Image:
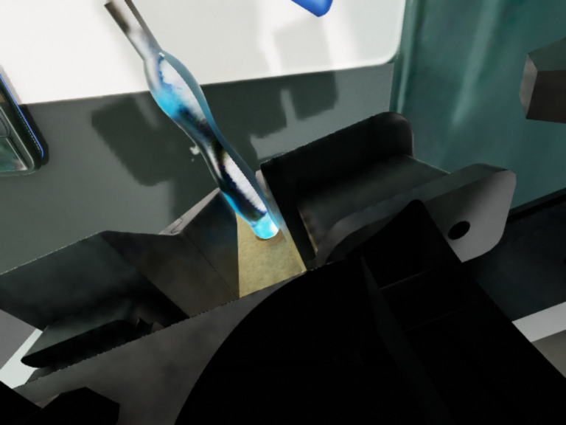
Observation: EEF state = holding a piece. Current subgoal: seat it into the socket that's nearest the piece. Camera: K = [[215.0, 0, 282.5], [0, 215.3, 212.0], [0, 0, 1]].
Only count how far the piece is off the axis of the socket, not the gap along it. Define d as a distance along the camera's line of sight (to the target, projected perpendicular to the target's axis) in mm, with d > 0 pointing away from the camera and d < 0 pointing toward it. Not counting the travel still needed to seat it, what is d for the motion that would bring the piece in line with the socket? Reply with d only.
8.6
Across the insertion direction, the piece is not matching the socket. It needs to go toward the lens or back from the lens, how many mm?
Back from the lens, 8.6 mm.
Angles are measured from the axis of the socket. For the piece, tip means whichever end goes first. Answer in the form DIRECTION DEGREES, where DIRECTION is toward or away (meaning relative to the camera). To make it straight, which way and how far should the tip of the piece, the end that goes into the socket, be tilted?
toward 21
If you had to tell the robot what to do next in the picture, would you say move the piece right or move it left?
I'd say move it left.
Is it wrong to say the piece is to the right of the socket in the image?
No
